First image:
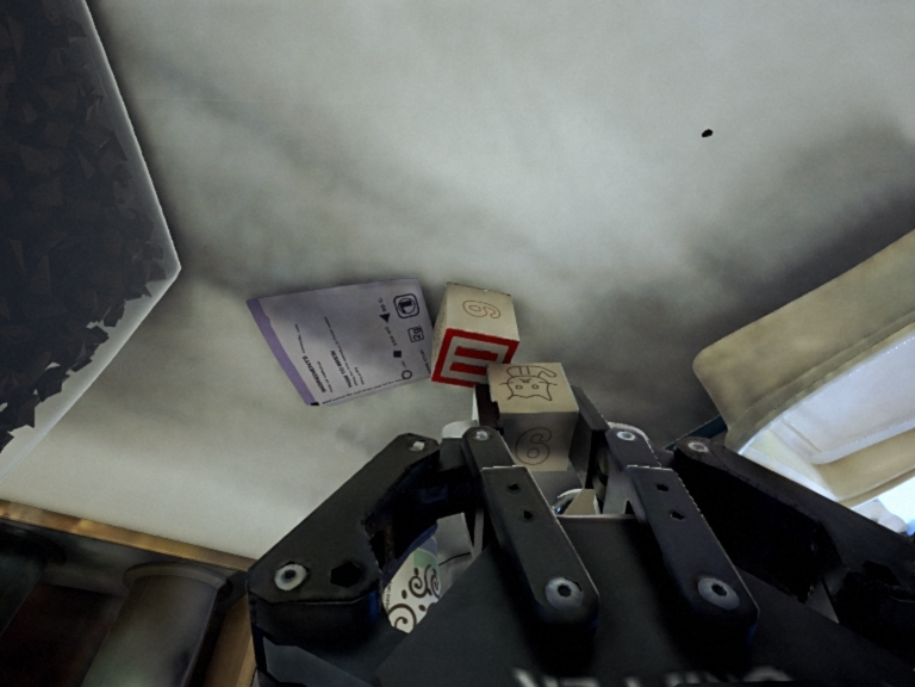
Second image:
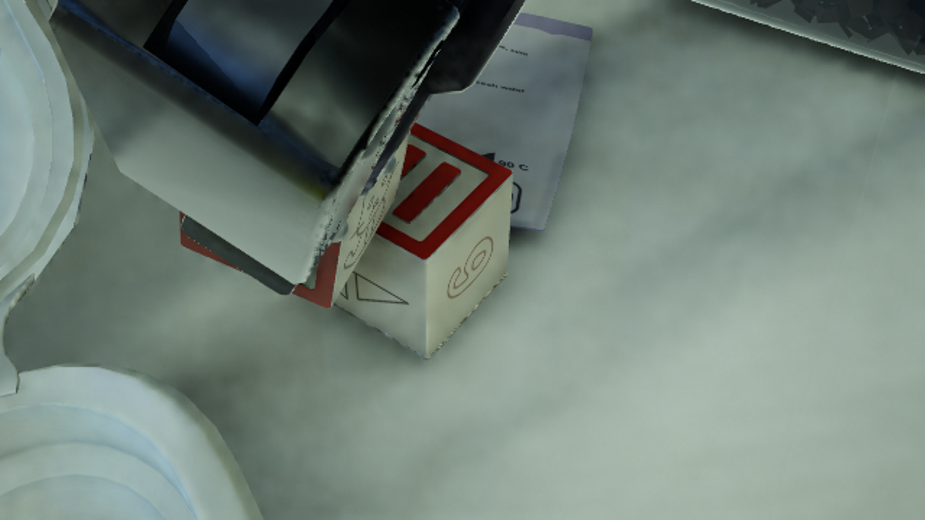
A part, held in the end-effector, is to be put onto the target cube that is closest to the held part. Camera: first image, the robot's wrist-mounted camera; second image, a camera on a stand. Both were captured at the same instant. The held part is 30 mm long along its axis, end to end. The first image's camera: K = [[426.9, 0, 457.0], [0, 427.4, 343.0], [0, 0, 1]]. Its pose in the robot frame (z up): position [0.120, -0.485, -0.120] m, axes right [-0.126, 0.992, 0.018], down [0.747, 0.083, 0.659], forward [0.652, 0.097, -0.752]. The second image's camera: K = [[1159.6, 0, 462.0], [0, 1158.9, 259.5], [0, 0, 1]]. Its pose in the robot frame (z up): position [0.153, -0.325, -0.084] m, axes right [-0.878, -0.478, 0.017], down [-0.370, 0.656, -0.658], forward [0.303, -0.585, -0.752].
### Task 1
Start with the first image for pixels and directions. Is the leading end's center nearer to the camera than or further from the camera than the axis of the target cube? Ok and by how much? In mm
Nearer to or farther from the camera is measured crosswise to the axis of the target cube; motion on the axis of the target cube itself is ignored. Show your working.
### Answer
The first image: leading end at (520, 392), target cube at (473, 362)
The second image: leading end at (292, 220), target cube at (409, 180)
Let g be the gap along the axis, d the offset away from the first image's camera, and s the offset to the right in the first image
s ≈ 17.6 mm
In the first image it looks 13.6 mm out along the axis: 0.69 g + 0.72 d - 0.05 s = 13.6
In the second image it looks -21.8 mm across the axis (right is positive): -0.96 d - 0.27 s = -21.8
Solving: g = 2.5 mm, d = 17.8 mm
Answer: Further, 17.8 mm
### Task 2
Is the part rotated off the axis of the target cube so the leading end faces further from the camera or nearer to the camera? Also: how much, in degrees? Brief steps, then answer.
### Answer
If it were straight, the part would be seen about 48° from end-on
It's seen about 39° from end-on
Its rear end leans 48 - 39 = 9° nearer to the camera, so its leading end points further from the camera
Answer: Further, 9°
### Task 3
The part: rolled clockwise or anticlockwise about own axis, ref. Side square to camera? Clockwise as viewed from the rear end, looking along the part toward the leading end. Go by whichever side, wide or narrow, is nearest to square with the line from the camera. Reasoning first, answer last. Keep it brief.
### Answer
Across its leading end, its midline runs from (485, 392) to (556, 391)
Square to the camera, that would run from (486, 399) to (556, 384)
So it's rolled about 14° clockwise
Answer: Clockwise
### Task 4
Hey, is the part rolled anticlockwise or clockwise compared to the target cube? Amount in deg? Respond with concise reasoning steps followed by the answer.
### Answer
Across its leading end, its midline runs from (485, 392) to (556, 391)
Matched to the target cube, that would run from (486, 385) to (554, 398)
So it's rolled about 15° anticlockwise
Answer: Anticlockwise, 15°
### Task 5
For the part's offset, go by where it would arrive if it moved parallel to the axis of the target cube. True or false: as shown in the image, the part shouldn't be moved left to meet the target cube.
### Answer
False
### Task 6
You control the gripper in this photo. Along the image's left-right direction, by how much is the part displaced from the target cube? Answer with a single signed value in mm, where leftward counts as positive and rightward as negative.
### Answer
-17.6 mm
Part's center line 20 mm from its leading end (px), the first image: (528, 424)
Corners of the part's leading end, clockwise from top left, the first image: (486, 363), (560, 361), (552, 418), (484, 419)
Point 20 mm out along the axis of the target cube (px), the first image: (476, 400)
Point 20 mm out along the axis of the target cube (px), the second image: (407, 102)
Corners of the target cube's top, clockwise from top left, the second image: (301, 191), (394, 109), (515, 170), (426, 260)
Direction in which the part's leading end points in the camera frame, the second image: [-0.18, 0.60, 0.78]
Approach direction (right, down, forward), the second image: [-0.02, 0.66, 0.75]
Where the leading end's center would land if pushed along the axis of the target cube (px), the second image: (293, 229)
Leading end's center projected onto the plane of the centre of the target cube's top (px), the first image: (520, 387)
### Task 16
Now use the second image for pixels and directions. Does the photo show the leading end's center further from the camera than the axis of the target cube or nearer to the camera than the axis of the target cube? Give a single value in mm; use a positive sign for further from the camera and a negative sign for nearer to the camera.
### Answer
-10.7
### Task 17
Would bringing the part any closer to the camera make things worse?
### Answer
Yes
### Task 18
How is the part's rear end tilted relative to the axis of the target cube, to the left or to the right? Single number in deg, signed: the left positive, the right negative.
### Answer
-9
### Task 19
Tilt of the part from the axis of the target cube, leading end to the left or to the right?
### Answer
Left
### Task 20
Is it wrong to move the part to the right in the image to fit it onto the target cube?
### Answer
No
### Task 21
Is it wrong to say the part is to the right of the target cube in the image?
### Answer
Yes
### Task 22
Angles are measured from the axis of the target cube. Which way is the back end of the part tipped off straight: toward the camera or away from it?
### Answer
The back end is tipped toward the camera.
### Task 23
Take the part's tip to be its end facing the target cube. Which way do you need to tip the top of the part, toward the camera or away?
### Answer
away
